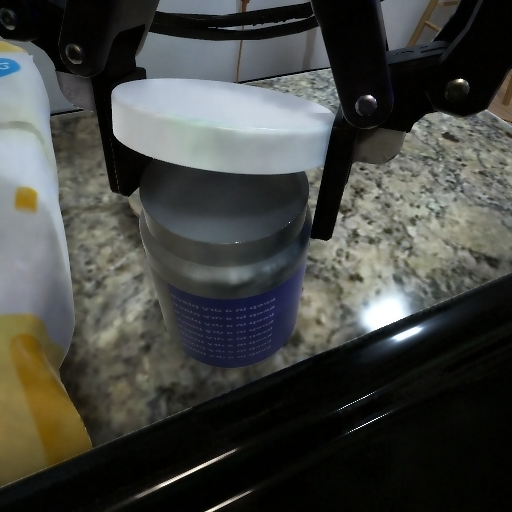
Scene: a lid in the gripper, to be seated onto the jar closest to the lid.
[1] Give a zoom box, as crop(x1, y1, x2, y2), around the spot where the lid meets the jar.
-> crop(60, 0, 370, 310)
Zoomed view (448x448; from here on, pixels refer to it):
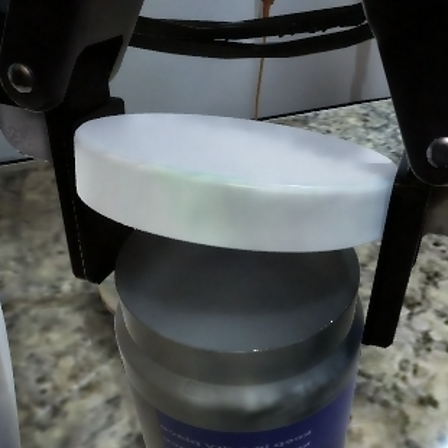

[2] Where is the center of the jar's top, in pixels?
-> (238, 260)

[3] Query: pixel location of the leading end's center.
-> (239, 197)

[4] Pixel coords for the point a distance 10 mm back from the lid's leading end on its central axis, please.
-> (244, 148)

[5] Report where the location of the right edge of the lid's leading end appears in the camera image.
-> (389, 214)

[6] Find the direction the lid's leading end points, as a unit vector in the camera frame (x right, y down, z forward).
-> [-0.13, 0.85, 0.51]

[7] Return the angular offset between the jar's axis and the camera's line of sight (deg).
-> 52°

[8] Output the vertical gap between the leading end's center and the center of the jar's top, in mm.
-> 17.2 mm

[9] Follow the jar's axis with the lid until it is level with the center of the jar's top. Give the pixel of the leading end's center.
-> (240, 262)

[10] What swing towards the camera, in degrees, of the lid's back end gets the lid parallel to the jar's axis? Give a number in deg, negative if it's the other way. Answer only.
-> +18

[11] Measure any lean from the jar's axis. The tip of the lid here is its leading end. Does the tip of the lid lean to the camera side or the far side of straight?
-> It leans to the camera side, by 18°.

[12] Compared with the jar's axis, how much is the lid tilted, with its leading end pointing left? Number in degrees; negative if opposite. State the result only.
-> +6
